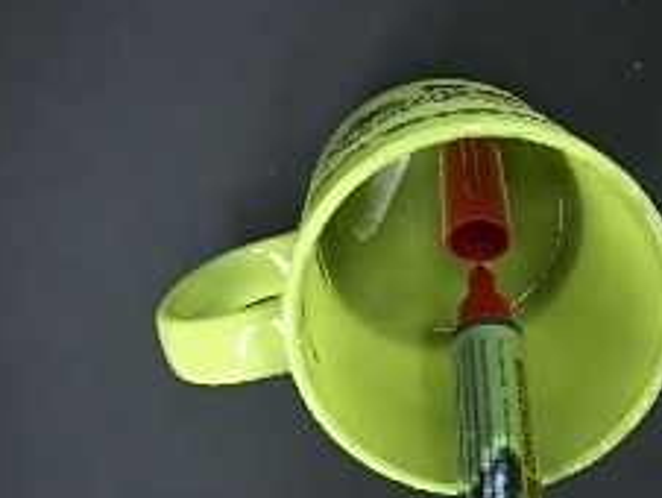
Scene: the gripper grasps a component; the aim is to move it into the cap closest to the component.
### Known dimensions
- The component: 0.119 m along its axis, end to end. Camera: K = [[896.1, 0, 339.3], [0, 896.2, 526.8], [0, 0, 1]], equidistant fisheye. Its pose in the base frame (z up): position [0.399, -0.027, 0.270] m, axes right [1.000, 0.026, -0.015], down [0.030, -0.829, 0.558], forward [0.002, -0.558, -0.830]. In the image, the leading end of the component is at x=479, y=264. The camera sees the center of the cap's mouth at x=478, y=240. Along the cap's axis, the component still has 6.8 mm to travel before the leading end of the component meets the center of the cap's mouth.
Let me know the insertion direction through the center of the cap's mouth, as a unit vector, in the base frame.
[0.00, 0.52, -0.86]
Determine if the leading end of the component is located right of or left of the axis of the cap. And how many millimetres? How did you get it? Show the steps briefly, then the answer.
Leading end at x=479, y=264, cap at x=478, y=240
Gap along the axis ≈ 6.8 mm
Pushed straight in, it lands at x=478, y=244
Its miss has a component of 0.5 px left
Scale that way ≈ 3.82 px/mm
Offset = 0.5 / 3.82 = 0.1 mm
Answer: Left, 0.1 mm
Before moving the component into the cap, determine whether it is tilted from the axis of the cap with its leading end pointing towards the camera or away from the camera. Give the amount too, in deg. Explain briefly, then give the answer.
If it were straight, the component would be seen about 48° from end-on
It's seen about 42° from end-on
Its back end leans 48 - 42 = 6° towards the camera, so its leading end points away from the camera
Answer: Away, 6 deg
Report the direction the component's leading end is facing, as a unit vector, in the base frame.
[0.01, 0.42, -0.91]
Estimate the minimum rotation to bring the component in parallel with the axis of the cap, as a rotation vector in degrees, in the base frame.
[6, 1, 0]
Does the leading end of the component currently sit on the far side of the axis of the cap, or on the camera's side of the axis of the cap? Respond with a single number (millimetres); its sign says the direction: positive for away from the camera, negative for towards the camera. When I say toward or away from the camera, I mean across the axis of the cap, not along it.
+1.6
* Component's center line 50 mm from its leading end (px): x=493, y=415
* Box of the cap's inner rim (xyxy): [449, 220, 506, 259]
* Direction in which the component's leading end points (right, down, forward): [0.04, -0.85, 0.52]
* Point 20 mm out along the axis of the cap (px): x=483, y=299
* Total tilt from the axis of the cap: 6 deg
